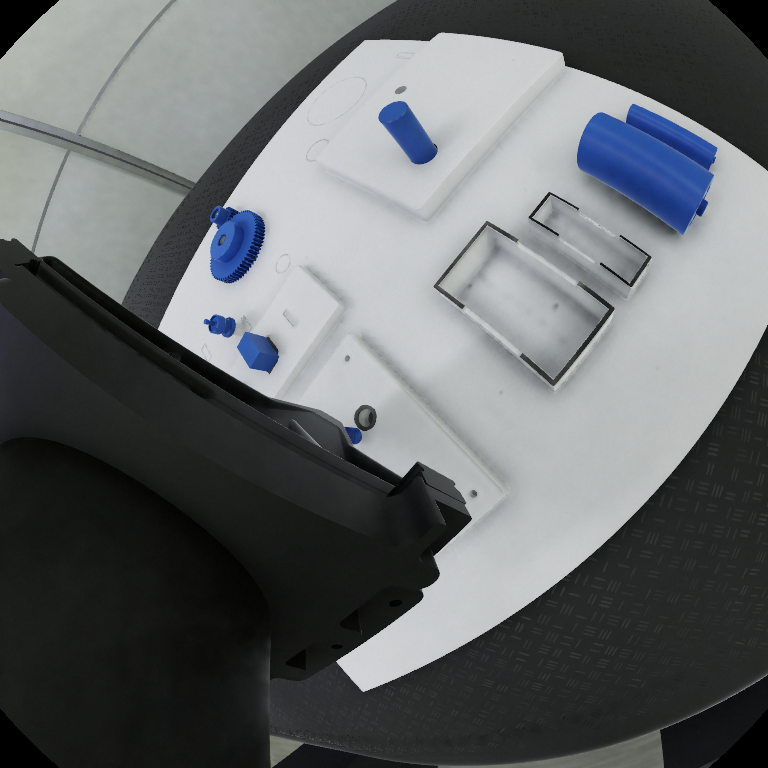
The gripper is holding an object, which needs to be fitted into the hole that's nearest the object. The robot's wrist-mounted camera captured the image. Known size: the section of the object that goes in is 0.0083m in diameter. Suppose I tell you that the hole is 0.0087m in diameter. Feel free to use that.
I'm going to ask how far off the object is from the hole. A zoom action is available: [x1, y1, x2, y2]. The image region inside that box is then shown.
[310, 390, 410, 490]
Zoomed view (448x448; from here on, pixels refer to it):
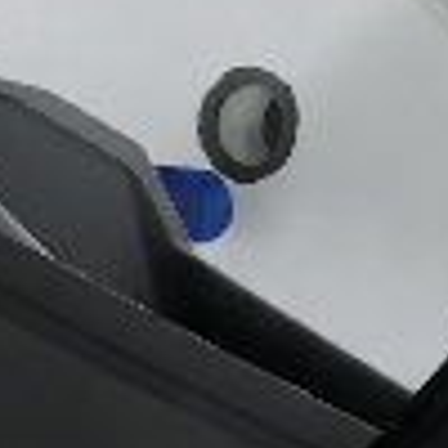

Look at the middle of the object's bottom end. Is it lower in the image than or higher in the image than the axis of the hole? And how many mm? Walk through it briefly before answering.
Leading end at (200, 206), hole at (247, 124)
Gap along the axis ≈ 3.1 mm
Pushed straight in, it lands at (217, 205)
Its miss has a component of 80.9 px toward the bottom of the picture
Scale that way ≈ 9.21 px/mm
Offset = 80.9 / 9.21 = 8.8 mm
Final answer: Lower, 8.8 mm

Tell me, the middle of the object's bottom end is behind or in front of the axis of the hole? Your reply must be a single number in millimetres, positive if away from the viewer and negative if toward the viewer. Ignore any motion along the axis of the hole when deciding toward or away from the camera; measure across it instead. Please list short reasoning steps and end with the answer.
Leading end at (200, 206), hole at (247, 124)
Gap along the axis ≈ 3.1 mm
Pushed straight in, it lands at (217, 205)
Its miss has a component of 31.7 px away from the viewer
Scale that way ≈ 7.73 px/mm
Offset = 31.7 / 7.73 = 4.1 mm
Final answer: 4.1
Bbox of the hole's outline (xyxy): [213, 84, 282, 165]
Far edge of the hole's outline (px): (213, 125)
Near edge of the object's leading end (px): (233, 206)
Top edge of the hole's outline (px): (246, 83)
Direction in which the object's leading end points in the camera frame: [0.47, 0.15, 0.87]
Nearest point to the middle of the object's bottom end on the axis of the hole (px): (231, 124)
